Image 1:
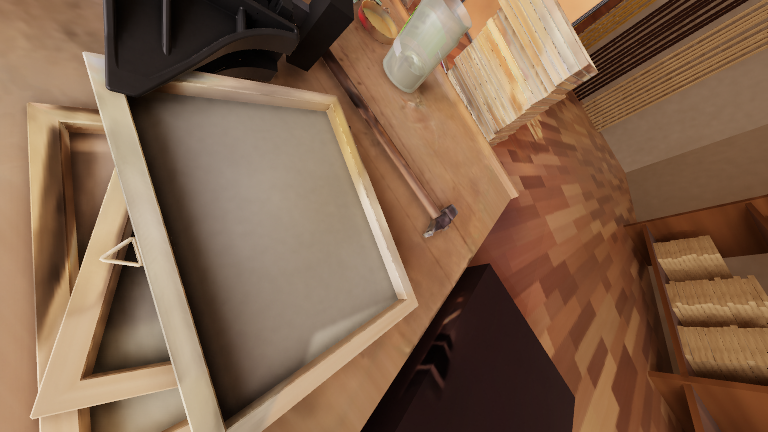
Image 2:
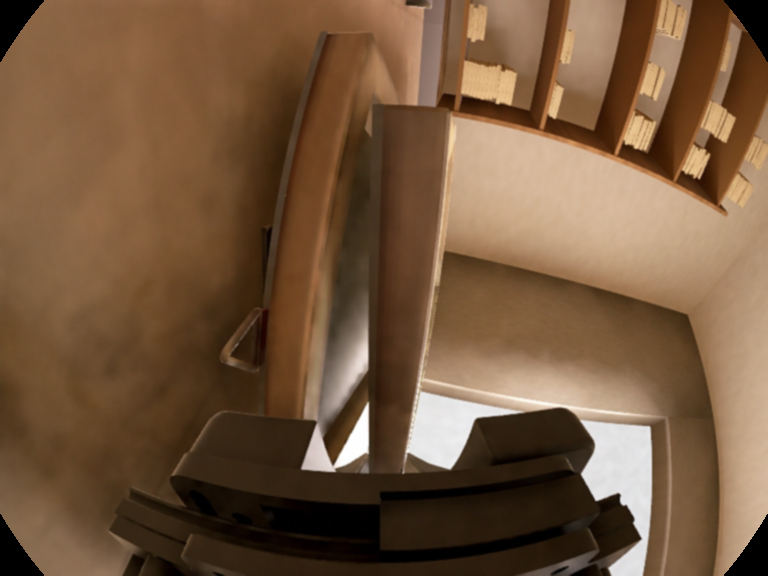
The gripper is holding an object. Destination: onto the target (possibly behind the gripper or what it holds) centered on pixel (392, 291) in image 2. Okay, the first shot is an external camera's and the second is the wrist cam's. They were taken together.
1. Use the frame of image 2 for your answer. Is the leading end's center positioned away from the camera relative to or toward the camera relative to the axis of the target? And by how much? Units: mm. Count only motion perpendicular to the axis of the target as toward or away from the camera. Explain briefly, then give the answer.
Image 2: leading end at (417, 272), target at (392, 291)
Image 1: leading end at (281, 220), target at (262, 206)
Let g be the gap along the axis, d the offset away from image 2's camera, and s the offset downward in image 2
s ≈ -13.9 mm
In image 2 it looks 12.2 mm out along the axis: 0.99 g + 0.14 d + 0.01 s = 12.2
In image 1 it looks -4.6 mm out along the axis: 0.38 g - 0.92 d - 0.12 s = -4.6
Solving: g = 10.9 mm, d = 11.3 mm
Final answer: away, 11.3 mm
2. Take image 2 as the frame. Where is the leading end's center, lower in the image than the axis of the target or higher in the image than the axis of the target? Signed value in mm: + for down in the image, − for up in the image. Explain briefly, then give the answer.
Leading end at (417, 272), target at (392, 291)
Gap along the axis ≈ 10.7 mm
Pushed straight on, it lands at (400, 268)
Its miss has a component of 23.7 px up in the image
Scale that way ≈ 1.7 px/mm
Offset = 23.7 / 1.7 = 13.9 mm
Final answer: -13.9
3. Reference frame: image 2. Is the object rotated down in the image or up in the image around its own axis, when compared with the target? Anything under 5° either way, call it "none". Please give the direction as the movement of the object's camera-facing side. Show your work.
Across its leading end, its midline runs from (406, 373) to (429, 122)
Matched to the target, that would run from (398, 400) to (433, 132)
So it's rolled about 21° down in the image
Final answer: down
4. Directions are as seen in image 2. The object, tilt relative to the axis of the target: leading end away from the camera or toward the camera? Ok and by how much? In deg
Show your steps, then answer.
If it were straight, the object would be seen about 86° from end-on
It's seen about 85° from end-on
Its rear end leans 86 - 85 = 1° toward the camera, so its leading end points away from the camera
Final answer: away, 1°
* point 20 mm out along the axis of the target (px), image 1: (267, 196)
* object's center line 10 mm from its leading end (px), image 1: (285, 216)
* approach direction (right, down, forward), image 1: [-0.56, 0.32, 0.76]
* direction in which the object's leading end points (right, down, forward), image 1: [-0.62, 0.31, 0.72]
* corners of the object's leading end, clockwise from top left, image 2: (372, 104), (440, 124), (424, 298), (369, 508)
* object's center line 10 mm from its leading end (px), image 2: (433, 274)
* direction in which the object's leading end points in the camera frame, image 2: [-0.97, -0.14, 0.18]
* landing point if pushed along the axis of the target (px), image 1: (278, 224)
